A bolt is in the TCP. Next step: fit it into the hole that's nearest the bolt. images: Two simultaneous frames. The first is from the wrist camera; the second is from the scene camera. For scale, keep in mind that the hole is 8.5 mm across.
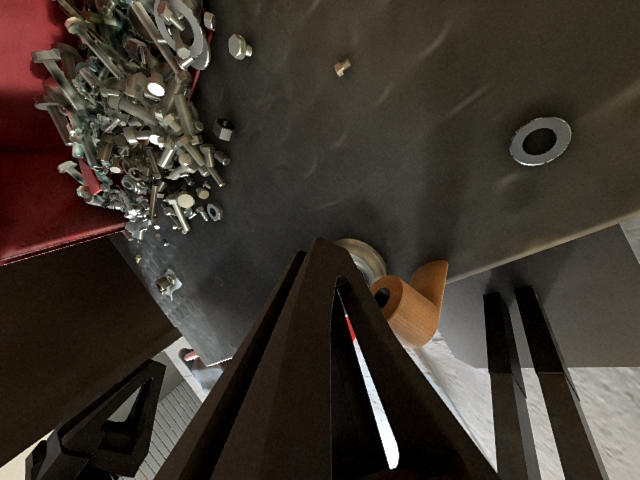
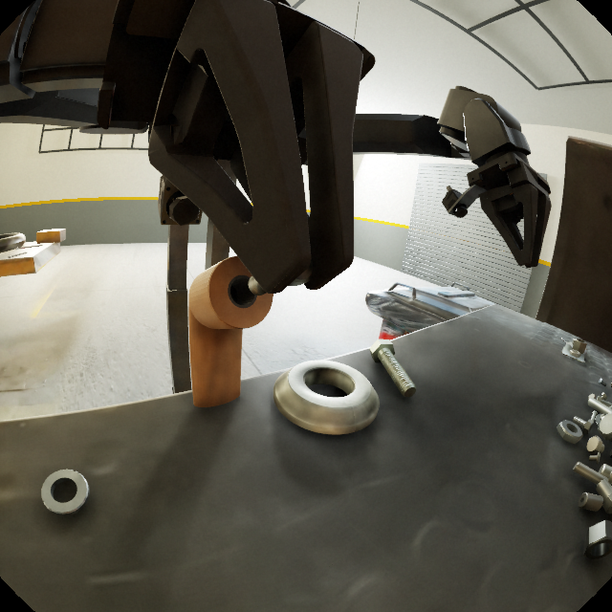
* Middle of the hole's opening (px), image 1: x=380, y=298
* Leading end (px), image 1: x=365, y=288
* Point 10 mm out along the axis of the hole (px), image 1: x=363, y=286
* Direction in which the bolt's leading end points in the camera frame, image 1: [0.77, 0.50, 0.39]
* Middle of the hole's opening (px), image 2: x=243, y=291
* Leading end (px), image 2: x=256, y=286
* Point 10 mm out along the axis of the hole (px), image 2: x=259, y=287
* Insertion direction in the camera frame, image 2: [-0.63, 0.08, 0.77]
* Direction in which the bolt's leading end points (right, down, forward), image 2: [-0.58, 0.18, 0.80]
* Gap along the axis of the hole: 9 mm
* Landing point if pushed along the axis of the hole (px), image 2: x=242, y=289
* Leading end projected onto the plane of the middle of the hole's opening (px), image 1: x=380, y=299
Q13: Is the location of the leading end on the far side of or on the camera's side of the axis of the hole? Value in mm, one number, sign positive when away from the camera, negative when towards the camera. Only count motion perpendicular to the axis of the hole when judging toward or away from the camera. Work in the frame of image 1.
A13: 0
